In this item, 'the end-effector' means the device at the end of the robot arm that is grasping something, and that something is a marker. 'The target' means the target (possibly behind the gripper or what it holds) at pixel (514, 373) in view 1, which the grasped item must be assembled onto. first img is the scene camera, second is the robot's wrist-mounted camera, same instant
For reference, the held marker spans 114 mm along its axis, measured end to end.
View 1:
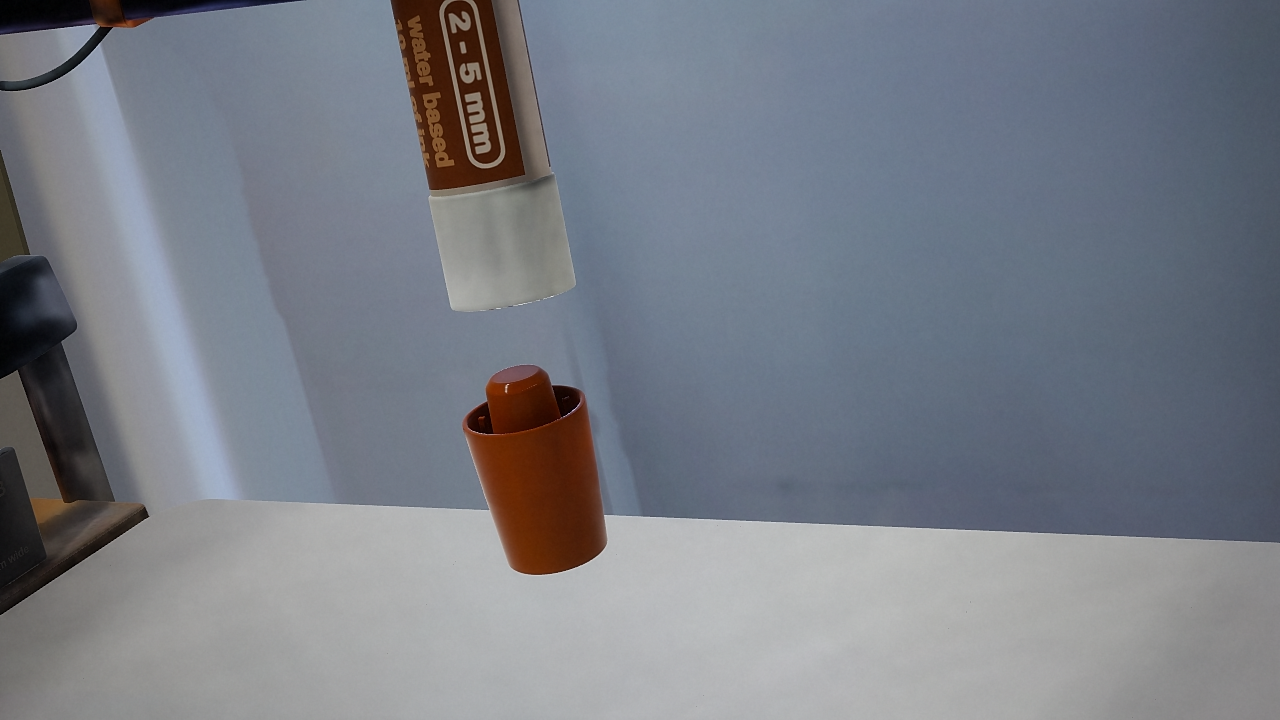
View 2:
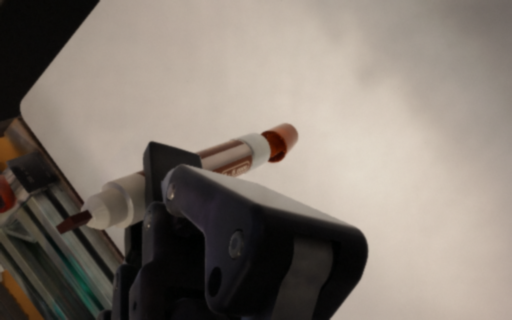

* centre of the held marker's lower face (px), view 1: [513, 297]
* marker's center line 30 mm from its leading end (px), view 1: [471, 85]
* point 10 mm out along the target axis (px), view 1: [498, 307]
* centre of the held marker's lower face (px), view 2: [255, 149]
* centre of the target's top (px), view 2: [267, 150]
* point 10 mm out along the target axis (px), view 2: [259, 155]
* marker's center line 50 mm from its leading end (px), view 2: [193, 174]
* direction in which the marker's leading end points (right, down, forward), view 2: [0.52, -0.23, 0.82]
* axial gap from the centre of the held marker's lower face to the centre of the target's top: 10.2 mm
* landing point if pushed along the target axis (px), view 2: [263, 144]
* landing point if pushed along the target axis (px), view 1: [530, 363]

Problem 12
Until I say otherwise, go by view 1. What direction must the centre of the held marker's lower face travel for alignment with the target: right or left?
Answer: left

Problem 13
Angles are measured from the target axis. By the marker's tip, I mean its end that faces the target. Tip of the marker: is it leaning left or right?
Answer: Left.

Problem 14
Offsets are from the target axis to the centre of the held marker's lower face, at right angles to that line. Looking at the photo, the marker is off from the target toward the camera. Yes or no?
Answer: No

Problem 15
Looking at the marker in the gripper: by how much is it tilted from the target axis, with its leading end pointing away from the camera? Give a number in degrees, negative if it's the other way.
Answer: -8

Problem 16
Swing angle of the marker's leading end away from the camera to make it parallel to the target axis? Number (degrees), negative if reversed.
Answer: 8
